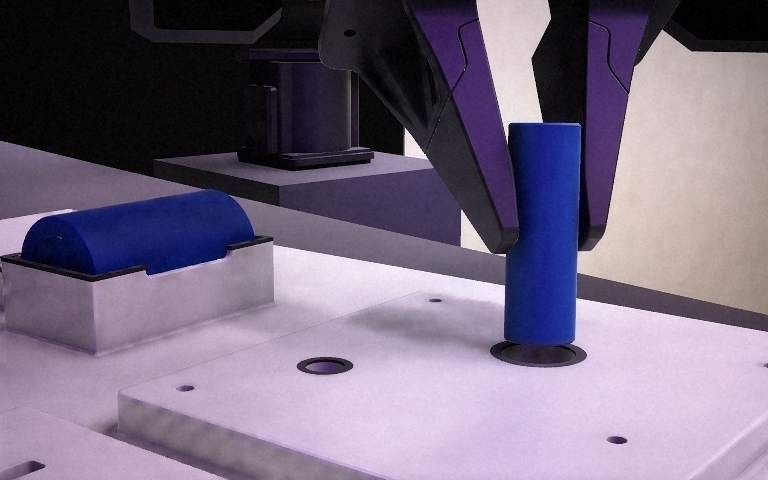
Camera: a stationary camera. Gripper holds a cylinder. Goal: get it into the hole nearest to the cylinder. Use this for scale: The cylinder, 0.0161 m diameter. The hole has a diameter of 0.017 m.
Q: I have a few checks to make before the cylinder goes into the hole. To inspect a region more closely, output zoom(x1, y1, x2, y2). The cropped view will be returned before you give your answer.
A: zoom(320, 70, 640, 390)
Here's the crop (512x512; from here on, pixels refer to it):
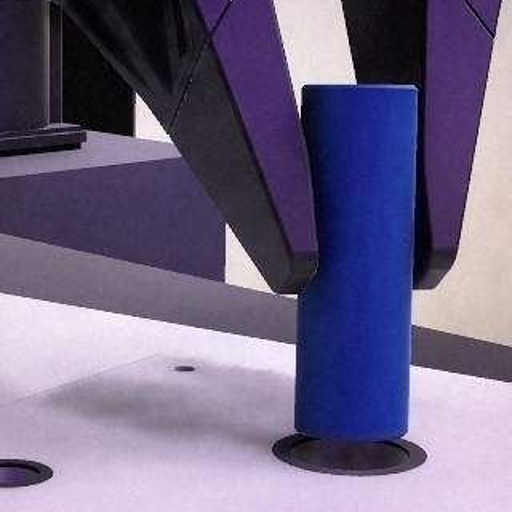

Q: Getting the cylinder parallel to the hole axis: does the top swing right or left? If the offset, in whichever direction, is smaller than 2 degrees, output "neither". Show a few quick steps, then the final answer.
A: Leading end at (350, 432)
30 mm back along its center line: (356, 221)
If it were straight, that would be at (358, 224)
The difference has a component of 2.3 px left
At about 7.22 px/mm, that's 2.3 / 7.22 = 0.3 mm
Its top leans asin(0.3 / 30) = 1° that way, so its leading end points right
Answer: neither

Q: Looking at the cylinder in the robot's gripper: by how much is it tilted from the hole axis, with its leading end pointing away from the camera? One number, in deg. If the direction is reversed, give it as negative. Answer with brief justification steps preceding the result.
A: If it were straight, the cylinder would be seen about 73° from end-on
It's seen about 80° from end-on
Its top leans 80 - 73 = 7° away from the camera, so its leading end points towards the camera
Answer: -7
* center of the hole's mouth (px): (349, 451)
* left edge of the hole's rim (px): (288, 448)
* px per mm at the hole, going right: 7.1
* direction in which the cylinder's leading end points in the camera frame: [-0.01, 1.00, 0.09]
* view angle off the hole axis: 73 degrees
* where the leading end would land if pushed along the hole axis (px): (350, 452)
